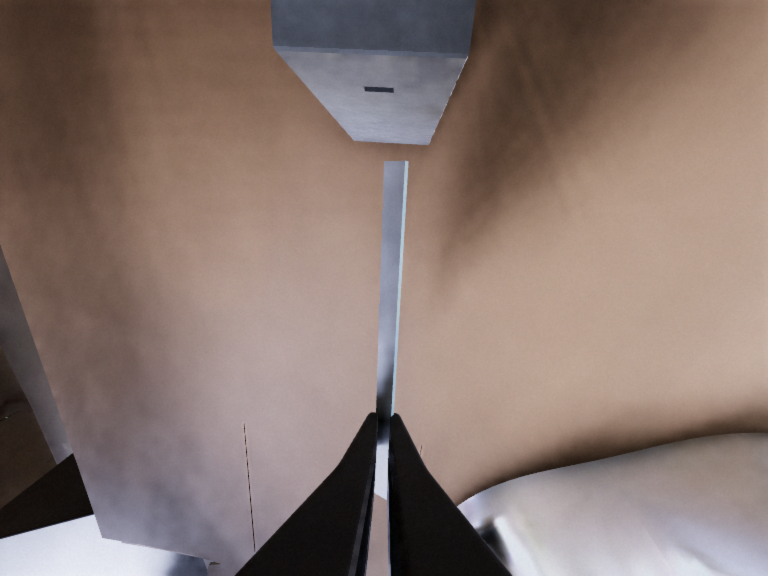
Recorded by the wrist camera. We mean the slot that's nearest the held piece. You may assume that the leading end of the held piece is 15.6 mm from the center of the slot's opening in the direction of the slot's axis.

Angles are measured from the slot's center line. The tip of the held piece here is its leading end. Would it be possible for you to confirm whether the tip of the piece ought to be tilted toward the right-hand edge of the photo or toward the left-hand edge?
It ought to be tilted toward the right-hand edge.
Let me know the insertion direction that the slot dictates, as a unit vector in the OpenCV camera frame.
[0.06, -0.95, -0.31]
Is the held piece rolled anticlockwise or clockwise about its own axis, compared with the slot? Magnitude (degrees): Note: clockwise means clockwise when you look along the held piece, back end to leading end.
Anticlockwise, 24.8°
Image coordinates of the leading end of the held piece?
(396,161)
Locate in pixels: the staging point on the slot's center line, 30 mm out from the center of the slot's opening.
(372,217)
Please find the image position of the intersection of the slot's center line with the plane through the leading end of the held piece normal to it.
(375,160)
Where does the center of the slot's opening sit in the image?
(378,89)
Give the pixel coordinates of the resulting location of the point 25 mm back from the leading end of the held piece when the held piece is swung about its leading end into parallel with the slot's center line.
(389,257)
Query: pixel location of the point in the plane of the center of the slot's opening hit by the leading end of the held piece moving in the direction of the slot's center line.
(401,90)
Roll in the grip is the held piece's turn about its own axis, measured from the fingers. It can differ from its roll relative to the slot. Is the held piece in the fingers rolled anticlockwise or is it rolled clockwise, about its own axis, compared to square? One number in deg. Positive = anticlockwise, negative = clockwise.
+27.3
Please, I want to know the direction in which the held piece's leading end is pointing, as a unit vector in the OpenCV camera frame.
[0.04, -0.95, -0.32]
